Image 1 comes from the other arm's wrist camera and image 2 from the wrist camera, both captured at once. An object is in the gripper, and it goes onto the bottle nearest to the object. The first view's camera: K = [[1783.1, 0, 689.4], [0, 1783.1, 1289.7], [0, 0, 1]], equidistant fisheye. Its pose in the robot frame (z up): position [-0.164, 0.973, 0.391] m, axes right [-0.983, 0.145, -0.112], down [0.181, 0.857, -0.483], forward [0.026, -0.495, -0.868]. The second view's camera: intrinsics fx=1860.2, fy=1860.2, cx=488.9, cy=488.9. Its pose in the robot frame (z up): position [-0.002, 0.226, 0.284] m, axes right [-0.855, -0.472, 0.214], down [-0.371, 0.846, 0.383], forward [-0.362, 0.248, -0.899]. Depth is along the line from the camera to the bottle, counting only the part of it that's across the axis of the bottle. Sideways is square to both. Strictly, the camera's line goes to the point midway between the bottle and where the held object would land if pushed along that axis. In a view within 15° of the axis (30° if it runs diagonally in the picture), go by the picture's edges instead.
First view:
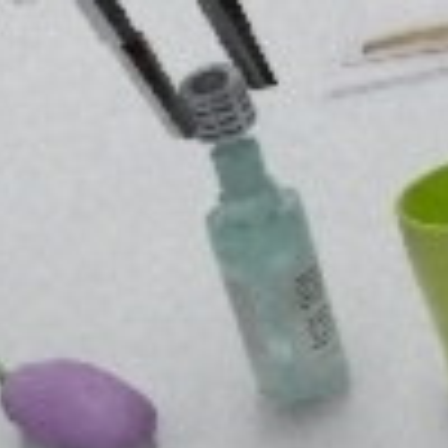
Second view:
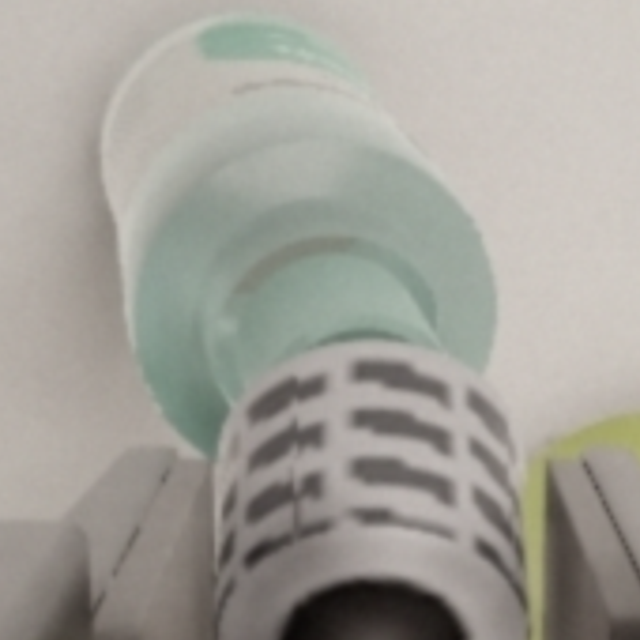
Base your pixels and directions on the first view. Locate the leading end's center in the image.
[224, 122]
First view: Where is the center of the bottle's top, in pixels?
[233, 146]
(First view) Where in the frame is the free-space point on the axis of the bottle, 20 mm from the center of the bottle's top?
[220, 104]
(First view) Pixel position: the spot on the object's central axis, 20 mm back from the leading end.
[211, 87]
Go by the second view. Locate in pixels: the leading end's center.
[371, 464]
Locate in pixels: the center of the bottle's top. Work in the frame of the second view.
[361, 414]
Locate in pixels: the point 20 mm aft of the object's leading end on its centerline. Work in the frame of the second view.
[373, 619]
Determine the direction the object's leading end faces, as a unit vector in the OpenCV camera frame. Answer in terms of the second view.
[-0.05, -0.64, 0.77]
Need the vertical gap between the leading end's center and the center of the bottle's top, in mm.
12 mm
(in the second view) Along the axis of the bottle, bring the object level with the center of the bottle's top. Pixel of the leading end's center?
[352, 418]
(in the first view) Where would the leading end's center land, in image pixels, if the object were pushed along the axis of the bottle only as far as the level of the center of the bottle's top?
[231, 147]
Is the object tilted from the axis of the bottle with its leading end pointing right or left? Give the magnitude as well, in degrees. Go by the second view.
Right, 14°
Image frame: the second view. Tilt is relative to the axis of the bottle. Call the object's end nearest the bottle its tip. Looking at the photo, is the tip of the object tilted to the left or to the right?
To the right.
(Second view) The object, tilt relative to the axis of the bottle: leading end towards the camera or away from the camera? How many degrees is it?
Towards, 13°
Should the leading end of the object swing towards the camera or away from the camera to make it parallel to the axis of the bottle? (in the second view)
Away
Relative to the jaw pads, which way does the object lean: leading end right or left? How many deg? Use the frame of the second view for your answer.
Left, 1°
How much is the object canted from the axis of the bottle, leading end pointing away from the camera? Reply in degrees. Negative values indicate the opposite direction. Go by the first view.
+19
